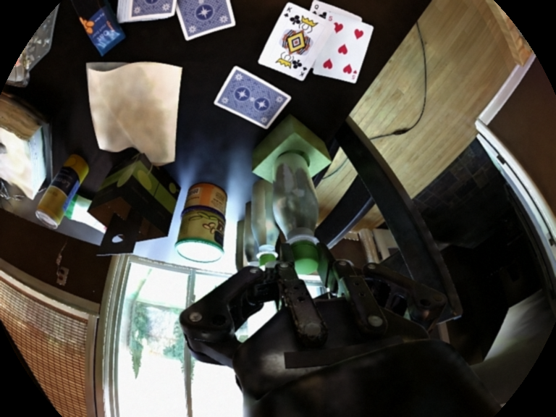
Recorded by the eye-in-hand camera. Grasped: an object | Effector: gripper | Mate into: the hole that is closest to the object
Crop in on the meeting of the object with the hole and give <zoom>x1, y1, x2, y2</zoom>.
<zoom>160, 120, 380, 340</zoom>
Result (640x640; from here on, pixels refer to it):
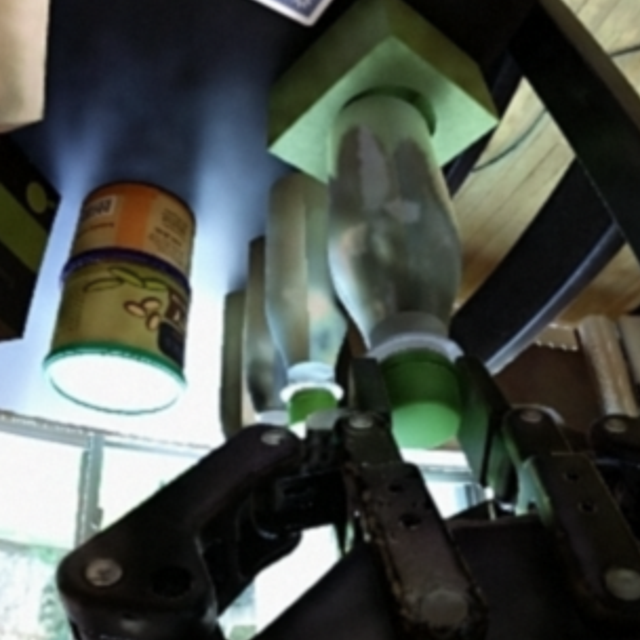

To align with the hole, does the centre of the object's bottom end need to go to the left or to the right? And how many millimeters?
4.8 mm right

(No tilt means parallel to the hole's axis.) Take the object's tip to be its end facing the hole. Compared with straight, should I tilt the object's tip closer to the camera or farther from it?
Closer to the camera.

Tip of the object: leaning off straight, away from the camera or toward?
Away

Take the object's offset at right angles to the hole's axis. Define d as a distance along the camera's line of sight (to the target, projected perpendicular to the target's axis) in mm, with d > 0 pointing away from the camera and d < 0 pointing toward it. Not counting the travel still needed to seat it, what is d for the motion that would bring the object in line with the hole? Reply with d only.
-2.5

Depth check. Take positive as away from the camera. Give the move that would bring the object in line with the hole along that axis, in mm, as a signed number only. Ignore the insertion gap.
-2.5

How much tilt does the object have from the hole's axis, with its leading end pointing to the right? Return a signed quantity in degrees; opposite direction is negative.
0
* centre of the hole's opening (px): (386, 126)
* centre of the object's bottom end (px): (378, 141)
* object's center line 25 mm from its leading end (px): (382, 167)
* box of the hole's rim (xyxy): [335, 85, 437, 163]
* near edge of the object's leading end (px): (370, 96)
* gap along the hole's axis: 7.5 mm
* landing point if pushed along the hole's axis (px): (377, 131)
